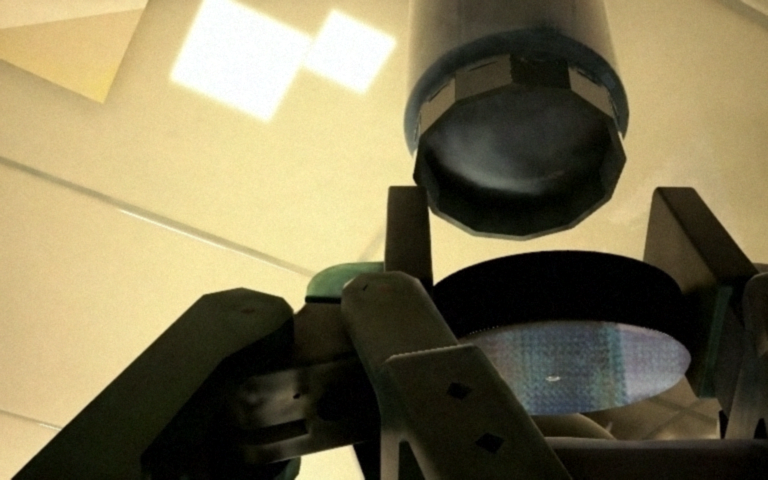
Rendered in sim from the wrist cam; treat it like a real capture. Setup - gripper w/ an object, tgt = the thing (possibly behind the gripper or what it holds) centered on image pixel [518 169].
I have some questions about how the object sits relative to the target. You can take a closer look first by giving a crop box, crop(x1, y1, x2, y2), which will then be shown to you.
crop(318, 20, 768, 470)
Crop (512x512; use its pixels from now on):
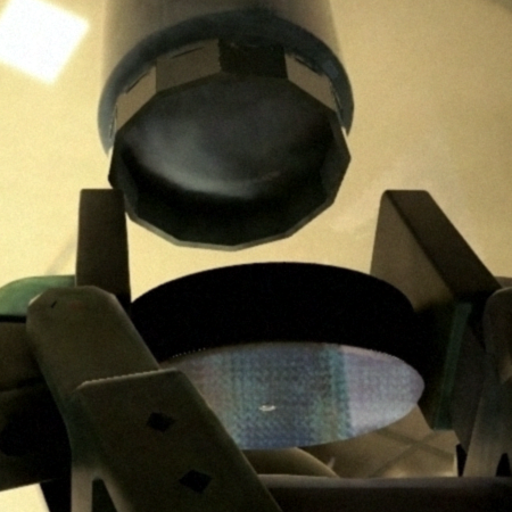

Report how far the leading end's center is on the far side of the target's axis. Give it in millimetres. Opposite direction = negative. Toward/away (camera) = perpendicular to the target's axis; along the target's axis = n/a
11.4

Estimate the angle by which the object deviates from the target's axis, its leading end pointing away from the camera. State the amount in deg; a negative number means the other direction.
-15.2

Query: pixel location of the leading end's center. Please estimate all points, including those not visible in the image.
(261, 328)

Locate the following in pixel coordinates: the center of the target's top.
(227, 169)

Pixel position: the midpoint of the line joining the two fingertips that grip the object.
(245, 243)

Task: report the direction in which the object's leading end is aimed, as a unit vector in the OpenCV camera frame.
[0.02, -0.88, 0.47]

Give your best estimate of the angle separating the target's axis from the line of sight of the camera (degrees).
42.1°

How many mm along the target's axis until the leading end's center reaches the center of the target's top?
23.7 mm

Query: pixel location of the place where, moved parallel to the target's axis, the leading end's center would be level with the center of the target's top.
(250, 218)

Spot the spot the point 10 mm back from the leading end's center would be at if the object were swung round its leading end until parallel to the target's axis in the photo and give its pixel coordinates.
(267, 382)
